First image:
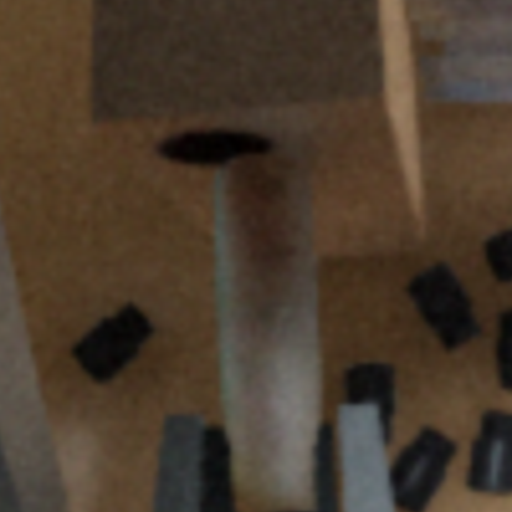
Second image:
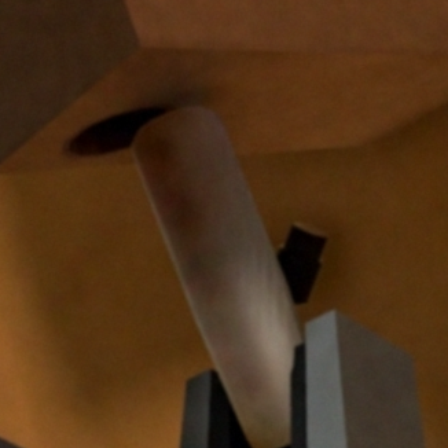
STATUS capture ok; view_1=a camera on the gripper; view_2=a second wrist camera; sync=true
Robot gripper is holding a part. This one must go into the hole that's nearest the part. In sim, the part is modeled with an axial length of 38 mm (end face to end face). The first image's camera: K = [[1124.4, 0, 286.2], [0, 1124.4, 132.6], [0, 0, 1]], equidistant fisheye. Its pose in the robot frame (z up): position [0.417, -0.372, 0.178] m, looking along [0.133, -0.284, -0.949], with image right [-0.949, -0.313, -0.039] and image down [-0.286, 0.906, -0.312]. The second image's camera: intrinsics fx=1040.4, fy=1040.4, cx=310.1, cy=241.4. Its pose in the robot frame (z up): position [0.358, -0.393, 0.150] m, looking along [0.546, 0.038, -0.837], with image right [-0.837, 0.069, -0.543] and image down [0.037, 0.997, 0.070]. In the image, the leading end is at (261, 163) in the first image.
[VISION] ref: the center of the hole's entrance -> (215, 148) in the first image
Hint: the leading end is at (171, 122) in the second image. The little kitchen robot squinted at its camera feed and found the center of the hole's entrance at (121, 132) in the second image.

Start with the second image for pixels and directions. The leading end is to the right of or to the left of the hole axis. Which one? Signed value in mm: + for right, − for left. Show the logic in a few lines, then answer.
Leading end at (171, 122), hole at (121, 132)
Gap along the axis ≈ 1.0 mm
Pushed straight in, it lands at (168, 114)
Its miss has a component of 50.2 px right
Scale that way ≈ 8.9 px/mm
Offset = 50.2 / 8.9 = 5.6 mm
Answer: 5.6
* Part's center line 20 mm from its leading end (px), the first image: (269, 343)
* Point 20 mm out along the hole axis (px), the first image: (218, 331)
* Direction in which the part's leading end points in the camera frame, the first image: [-0.04, -0.96, 0.29]
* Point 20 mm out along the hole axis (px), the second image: (180, 296)
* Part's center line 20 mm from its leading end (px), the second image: (235, 286)
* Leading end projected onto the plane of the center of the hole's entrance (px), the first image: (261, 154)
